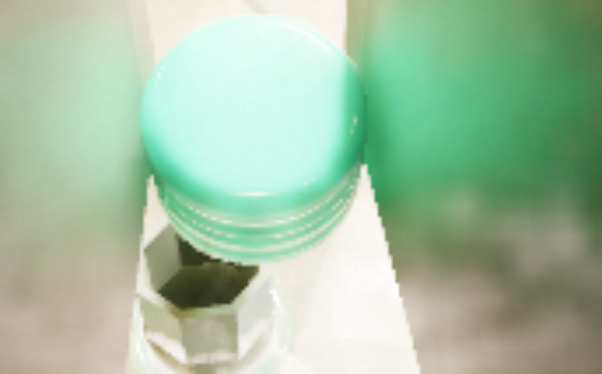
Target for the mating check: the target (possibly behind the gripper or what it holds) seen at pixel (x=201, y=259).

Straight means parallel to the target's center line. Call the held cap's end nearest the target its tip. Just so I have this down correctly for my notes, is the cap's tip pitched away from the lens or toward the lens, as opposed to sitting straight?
Away

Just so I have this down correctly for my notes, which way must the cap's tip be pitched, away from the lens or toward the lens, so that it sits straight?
Toward

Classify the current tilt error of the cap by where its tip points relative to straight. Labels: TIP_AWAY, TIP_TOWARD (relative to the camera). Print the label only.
TIP_AWAY

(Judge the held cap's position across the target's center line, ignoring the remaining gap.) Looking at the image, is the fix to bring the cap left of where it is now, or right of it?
The fix is to bring it left.

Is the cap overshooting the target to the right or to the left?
right
